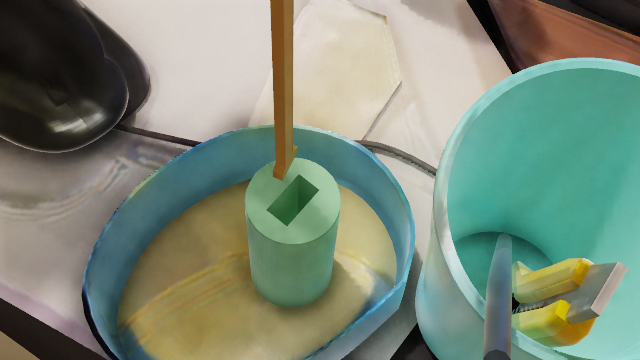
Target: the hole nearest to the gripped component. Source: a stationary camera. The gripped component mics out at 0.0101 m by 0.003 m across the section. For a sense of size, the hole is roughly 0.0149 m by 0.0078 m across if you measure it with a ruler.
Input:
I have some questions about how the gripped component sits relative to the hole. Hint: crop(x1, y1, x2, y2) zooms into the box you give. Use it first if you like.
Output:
crop(200, 90, 370, 260)
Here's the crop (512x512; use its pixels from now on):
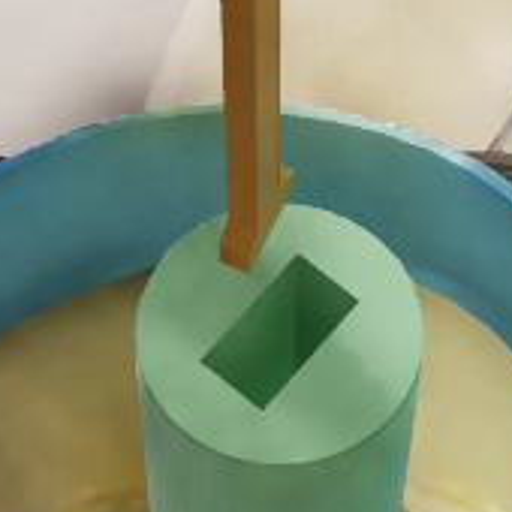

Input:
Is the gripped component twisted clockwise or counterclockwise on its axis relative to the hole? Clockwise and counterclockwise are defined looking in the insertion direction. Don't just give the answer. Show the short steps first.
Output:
Across its bottom, its midline runs from (241, 218) to (271, 230)
Matched to the hole, that would run from (243, 215) to (269, 233)
So it's rolled about 15° counterclockwise
Final answer: counterclockwise

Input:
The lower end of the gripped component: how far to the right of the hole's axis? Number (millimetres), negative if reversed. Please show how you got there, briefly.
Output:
Bottom at (256, 224), hole at (280, 330)
Gap along the axis ≈ 11.4 mm
Pushed straight in, it lands at (256, 277)
Its miss has a component of 24.7 px left
Scale that way ≈ 10.49 px/mm
Offset = 24.7 / 10.49 = 2.4 mm
Final answer: -2.4

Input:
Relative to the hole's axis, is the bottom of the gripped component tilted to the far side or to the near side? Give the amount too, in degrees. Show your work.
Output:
Bottom at (256, 224)
30 mm back along its center line: (255, 58)
If it were straight, that would be at (257, 60)
The difference has a component of 2.3 px to the far side
At about 10.56 px/mm, that's 2.3 / 10.56 = 0.2 mm
Its top leans asin(0.2 / 30) = 0° that way
Final answer: 0°

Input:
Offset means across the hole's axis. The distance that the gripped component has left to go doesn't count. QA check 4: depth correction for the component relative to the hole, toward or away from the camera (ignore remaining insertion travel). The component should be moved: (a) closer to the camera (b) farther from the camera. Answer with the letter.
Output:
a

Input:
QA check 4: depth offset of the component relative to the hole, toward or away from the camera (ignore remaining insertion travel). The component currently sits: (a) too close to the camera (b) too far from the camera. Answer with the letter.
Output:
b
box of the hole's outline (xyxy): [198, 253, 361, 411]
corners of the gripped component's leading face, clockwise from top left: (264, 175), (293, 187), (248, 274), (218, 262)
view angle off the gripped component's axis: 27°
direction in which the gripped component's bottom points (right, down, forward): [-0.03, 0.44, 0.90]
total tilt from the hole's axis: 1°
